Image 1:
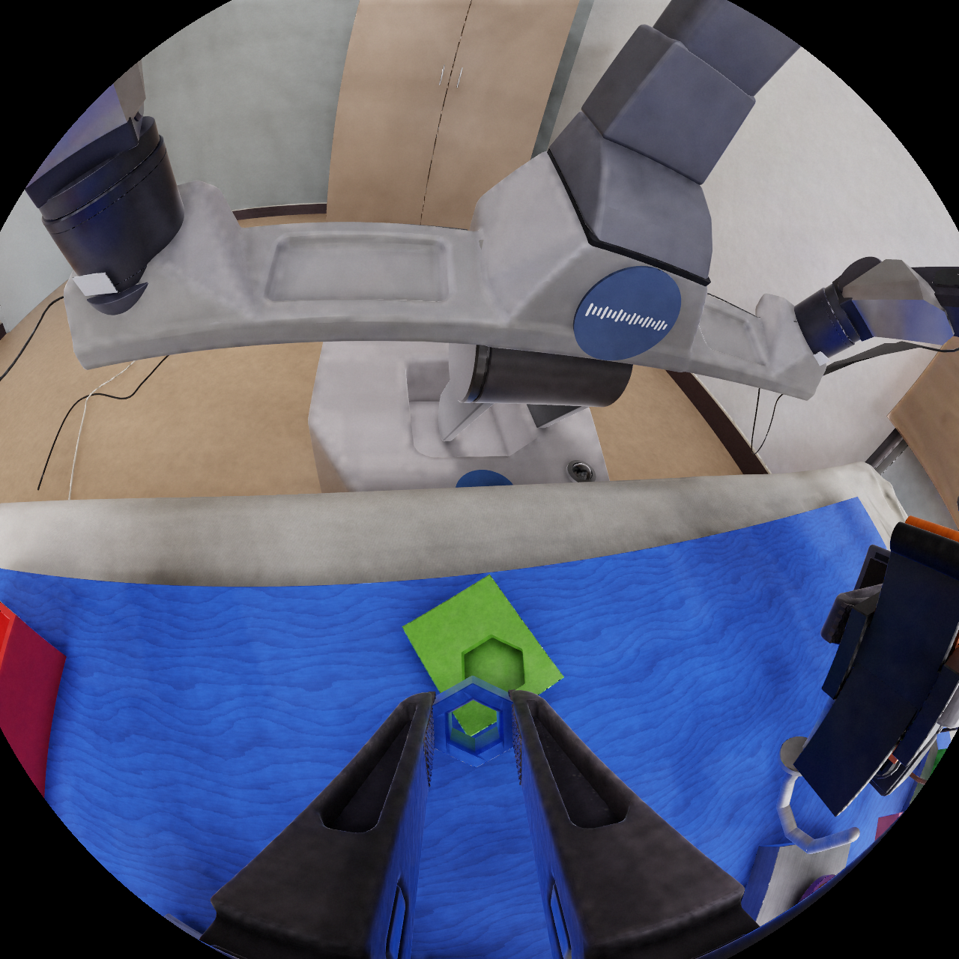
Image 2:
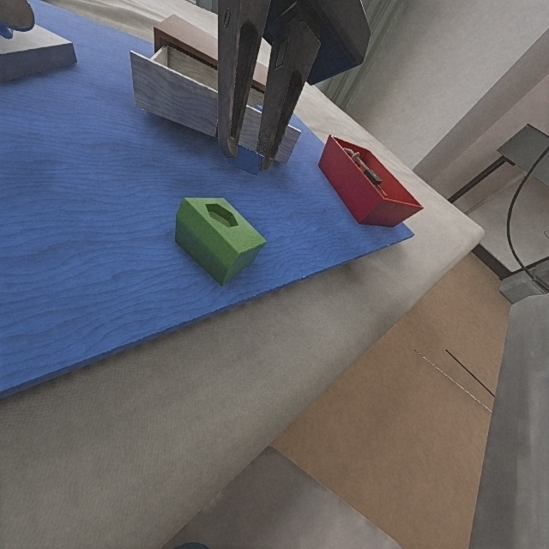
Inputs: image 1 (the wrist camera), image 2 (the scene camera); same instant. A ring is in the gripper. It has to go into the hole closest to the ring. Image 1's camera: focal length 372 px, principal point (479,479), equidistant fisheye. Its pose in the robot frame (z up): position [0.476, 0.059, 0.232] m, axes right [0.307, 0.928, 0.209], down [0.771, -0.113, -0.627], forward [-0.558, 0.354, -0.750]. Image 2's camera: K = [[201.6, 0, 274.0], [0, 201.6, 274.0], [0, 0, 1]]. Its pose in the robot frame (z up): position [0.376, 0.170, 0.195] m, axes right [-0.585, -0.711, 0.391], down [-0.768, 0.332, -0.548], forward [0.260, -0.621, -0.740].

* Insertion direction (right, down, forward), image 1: [0.10, 0.56, 0.82]
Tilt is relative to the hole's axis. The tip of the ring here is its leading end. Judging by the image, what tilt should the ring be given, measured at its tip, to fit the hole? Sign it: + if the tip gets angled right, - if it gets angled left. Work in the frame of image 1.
6°
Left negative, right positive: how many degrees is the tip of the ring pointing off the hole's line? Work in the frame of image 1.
-6°
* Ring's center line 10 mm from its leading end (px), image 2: (246,151)
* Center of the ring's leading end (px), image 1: (474,714)
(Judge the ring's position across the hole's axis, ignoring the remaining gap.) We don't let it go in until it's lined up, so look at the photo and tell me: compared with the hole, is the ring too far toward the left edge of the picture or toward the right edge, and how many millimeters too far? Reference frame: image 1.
Toward the left edge, 3.4 mm
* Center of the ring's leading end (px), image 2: (241,167)
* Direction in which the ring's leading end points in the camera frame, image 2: [-0.40, 0.80, 0.45]
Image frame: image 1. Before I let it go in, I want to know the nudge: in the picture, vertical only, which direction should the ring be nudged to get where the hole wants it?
Up
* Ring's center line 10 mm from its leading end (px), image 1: (474,724)
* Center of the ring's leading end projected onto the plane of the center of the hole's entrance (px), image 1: (483,711)
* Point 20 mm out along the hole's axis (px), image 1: (488,662)
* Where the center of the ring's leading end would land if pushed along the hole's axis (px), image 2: (220,202)
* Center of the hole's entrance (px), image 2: (222,215)
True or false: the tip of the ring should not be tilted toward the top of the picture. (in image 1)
True
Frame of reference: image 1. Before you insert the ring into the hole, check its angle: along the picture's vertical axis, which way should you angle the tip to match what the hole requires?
Down
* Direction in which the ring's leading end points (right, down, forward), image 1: [-0.02, 0.35, 0.94]
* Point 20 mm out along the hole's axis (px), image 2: (237,190)
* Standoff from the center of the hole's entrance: 28.5 mm
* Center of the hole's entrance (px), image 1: (492,668)
